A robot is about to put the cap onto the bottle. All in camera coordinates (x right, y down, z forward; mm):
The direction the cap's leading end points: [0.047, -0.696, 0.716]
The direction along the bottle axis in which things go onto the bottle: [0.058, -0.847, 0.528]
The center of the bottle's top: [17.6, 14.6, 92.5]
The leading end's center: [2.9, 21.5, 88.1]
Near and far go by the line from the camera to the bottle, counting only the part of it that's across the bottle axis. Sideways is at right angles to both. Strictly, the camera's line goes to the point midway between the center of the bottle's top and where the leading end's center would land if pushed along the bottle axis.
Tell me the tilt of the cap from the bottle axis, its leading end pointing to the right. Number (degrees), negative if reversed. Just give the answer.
-2

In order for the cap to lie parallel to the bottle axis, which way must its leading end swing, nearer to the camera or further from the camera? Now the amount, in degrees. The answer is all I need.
14° nearer

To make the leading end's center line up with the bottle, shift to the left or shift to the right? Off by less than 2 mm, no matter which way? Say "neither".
Right

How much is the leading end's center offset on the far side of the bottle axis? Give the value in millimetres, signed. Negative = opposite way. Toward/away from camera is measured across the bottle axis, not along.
-1
